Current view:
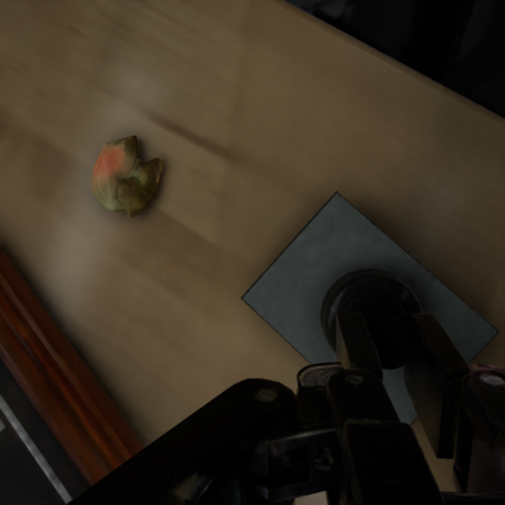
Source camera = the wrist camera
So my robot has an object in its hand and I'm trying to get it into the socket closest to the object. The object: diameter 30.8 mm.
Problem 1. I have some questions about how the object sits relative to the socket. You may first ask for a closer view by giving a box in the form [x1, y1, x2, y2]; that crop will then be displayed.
[280, 230, 500, 450]
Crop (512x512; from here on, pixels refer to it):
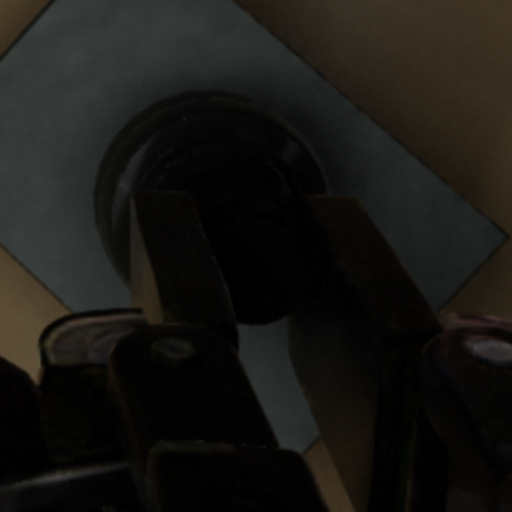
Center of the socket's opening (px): (213, 209)
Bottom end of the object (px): (206, 200)
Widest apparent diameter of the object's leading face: 228 px
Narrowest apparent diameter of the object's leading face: 219 px
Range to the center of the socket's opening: 19.9 cm
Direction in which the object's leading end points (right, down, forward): [0.03, -0.13, 0.99]
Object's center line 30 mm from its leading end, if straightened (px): (207, 209)
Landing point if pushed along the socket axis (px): (206, 199)

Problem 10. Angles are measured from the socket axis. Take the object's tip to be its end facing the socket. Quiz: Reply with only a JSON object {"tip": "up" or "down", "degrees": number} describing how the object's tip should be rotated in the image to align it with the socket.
{"tip": "down", "degrees": 12}

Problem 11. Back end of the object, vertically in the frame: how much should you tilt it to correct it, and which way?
12°, up

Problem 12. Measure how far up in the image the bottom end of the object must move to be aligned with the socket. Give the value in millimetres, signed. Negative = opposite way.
-1.4
